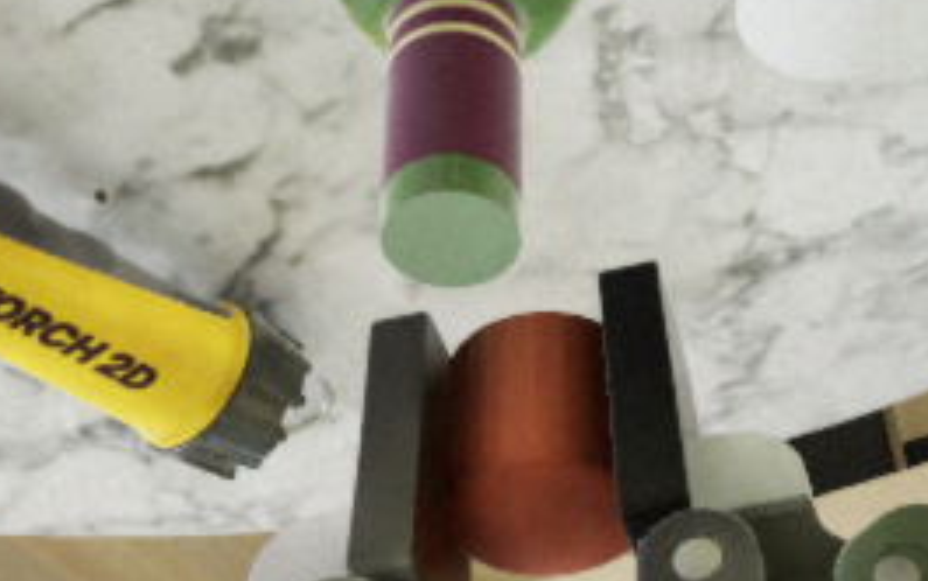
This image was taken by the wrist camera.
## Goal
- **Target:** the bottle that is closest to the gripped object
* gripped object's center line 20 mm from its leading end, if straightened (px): [548, 514]
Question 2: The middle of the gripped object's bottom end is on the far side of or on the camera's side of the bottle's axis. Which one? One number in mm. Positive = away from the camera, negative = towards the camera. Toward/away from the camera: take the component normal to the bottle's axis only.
-12
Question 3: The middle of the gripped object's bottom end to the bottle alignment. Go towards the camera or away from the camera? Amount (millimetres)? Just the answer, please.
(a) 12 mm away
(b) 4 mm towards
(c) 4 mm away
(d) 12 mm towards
a
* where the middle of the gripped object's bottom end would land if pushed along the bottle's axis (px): [536, 183]
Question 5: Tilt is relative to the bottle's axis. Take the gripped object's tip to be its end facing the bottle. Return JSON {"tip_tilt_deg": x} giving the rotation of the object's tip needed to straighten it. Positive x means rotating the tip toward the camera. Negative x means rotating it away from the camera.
{"tip_tilt_deg": 3.4}
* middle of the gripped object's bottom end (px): [543, 376]
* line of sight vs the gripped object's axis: 48.4°
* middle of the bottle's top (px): [451, 241]
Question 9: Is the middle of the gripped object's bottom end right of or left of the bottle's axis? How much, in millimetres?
right, 12 mm
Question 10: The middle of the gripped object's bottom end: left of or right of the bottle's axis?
right
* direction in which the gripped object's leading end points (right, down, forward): [-0.07, -0.70, 0.71]
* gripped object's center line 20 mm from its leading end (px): [548, 509]
